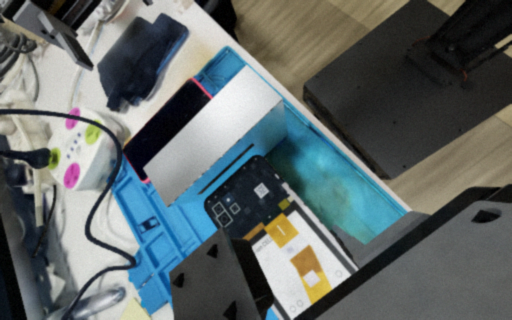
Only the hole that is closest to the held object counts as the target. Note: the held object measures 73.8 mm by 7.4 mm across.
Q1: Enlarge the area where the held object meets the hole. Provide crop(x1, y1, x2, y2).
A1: crop(170, 100, 390, 320)
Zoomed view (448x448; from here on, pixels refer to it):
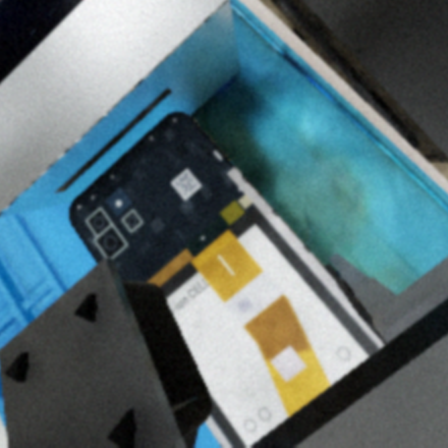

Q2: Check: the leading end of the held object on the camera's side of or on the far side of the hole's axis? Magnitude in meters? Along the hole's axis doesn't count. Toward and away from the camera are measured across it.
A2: Hard to tell from this view: somewhere between 0.0070 m to the camera's side and 0.0060 m to the far side. A closer look or another angle would help.

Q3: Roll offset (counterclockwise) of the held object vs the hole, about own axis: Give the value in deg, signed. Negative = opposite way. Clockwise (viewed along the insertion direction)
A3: 0

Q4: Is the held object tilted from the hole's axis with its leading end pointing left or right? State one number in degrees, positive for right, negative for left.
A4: 0

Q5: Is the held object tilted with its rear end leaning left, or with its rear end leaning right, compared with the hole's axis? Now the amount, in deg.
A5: 0°

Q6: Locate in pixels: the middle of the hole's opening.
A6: (113, 142)

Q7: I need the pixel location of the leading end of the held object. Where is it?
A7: (121, 158)

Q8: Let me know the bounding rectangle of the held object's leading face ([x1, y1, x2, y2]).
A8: [67, 109, 175, 205]

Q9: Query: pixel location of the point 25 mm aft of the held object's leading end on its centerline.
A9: (155, 201)

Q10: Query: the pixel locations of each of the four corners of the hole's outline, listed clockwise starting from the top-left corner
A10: (53, 193), (167, 87), (172, 91), (64, 191)

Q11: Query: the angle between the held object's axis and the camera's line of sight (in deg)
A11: 74

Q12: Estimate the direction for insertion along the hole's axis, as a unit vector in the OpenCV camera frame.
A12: [-0.63, -0.73, 0.25]

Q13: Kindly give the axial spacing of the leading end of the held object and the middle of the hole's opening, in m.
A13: 0.0105

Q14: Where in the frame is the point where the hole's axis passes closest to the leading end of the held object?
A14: (126, 158)

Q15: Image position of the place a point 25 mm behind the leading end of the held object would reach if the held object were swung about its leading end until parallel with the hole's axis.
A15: (155, 201)

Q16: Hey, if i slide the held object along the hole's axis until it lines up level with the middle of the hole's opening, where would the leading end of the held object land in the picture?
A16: (108, 141)
